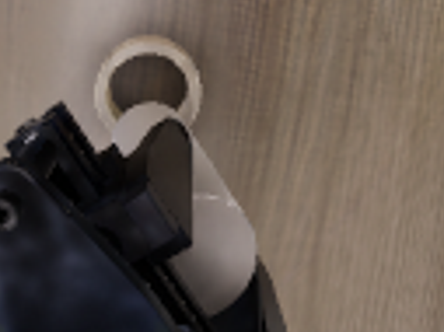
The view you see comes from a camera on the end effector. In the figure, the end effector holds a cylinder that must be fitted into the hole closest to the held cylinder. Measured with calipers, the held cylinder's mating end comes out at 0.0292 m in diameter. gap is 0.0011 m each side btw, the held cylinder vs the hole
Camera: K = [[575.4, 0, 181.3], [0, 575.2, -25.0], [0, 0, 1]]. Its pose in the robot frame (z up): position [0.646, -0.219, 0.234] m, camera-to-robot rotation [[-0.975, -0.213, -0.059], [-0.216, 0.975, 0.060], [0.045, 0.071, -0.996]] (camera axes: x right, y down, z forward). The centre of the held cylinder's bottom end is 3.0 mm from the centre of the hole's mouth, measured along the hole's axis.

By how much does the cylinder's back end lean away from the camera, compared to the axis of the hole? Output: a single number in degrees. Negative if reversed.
-3.4
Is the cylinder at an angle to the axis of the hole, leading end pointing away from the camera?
yes
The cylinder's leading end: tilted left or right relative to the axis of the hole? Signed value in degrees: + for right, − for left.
-7.0
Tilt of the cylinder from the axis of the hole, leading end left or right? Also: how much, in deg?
left, 7.0°
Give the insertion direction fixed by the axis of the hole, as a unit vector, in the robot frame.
[0.00, 0.00, -1.00]
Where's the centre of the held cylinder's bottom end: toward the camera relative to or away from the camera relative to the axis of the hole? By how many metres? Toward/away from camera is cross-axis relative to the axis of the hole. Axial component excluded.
away, 0.0167 m
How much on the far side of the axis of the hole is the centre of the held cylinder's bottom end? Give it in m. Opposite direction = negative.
0.0167
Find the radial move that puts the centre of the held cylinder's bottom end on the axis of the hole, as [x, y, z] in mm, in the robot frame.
[4.3, -16.2, 0.0]
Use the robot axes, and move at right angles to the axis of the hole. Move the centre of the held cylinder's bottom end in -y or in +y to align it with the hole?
-y
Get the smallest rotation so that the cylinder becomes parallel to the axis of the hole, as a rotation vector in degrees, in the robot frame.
[-5, 6, 0]
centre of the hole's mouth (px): [148, 95]
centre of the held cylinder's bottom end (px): [150, 140]
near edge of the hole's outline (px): [149, 52]
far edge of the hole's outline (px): [146, 136]
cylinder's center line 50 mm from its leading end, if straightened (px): [148, 200]
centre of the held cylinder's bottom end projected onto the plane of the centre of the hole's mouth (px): [150, 137]
